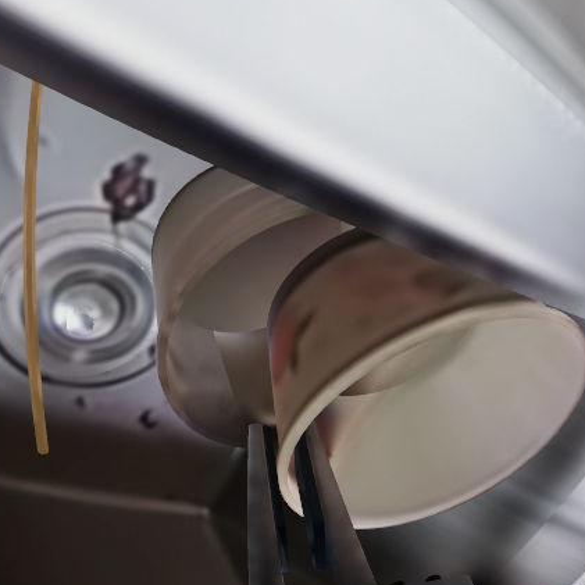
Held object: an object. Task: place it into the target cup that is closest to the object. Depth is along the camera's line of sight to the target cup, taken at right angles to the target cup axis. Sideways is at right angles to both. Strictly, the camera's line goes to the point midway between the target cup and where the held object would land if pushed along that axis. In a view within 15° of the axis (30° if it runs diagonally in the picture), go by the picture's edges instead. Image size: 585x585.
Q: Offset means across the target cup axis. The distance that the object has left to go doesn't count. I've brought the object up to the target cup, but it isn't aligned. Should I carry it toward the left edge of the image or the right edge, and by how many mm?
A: The left edge, 29 mm

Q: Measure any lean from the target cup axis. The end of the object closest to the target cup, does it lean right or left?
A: It leans right.

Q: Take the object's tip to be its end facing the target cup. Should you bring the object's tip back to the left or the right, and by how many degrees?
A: The left, 10°

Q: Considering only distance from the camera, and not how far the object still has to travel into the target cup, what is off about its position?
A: It is too close to the camera
